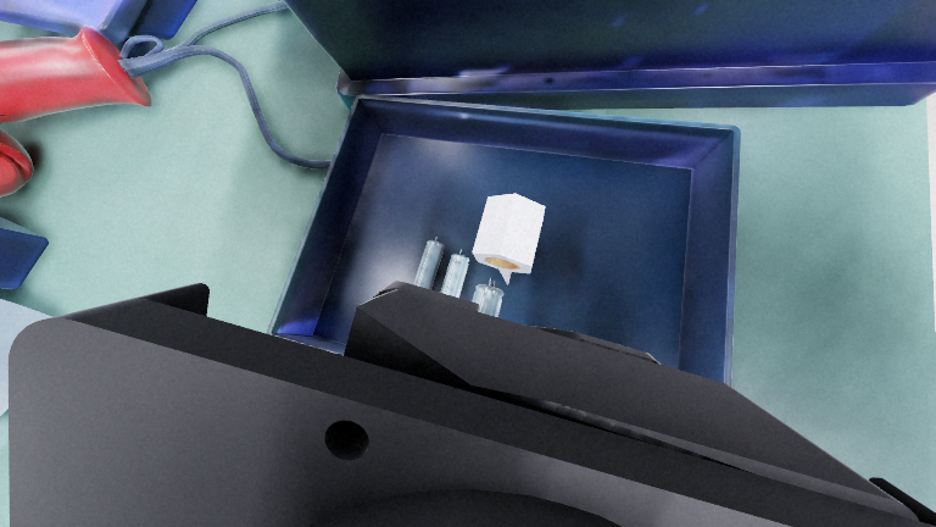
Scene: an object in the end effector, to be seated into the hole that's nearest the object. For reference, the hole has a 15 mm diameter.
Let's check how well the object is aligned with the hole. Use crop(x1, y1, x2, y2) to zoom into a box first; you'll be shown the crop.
crop(440, 240, 570, 370)
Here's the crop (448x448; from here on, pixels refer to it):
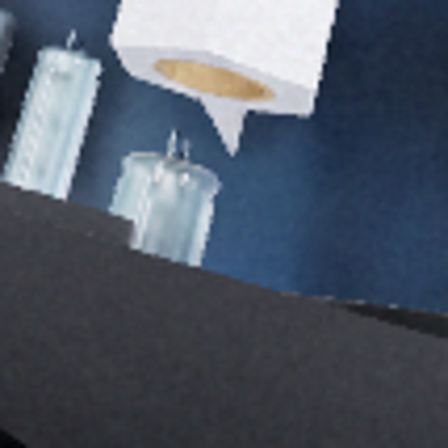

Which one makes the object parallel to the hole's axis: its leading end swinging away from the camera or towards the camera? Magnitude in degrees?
Away, 1°

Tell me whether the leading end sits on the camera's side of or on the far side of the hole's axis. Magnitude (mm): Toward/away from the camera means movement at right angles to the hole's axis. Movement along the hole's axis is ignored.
Can't tell exactly from this view: somewhere between 8 mm to the camera's side and 4 mm to the far side. I'd look again from closer, or from another side.

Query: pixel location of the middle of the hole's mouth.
[213, 81]

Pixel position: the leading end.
[181, 135]

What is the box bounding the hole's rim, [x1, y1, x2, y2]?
[162, 63, 264, 98]

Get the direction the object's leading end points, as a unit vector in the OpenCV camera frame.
[0.27, -0.95, 0.18]

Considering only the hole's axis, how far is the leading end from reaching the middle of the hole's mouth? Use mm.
9 mm

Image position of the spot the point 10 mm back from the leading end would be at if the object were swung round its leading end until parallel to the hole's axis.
[163, 205]

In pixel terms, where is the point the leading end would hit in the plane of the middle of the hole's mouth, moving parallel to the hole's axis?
[198, 71]
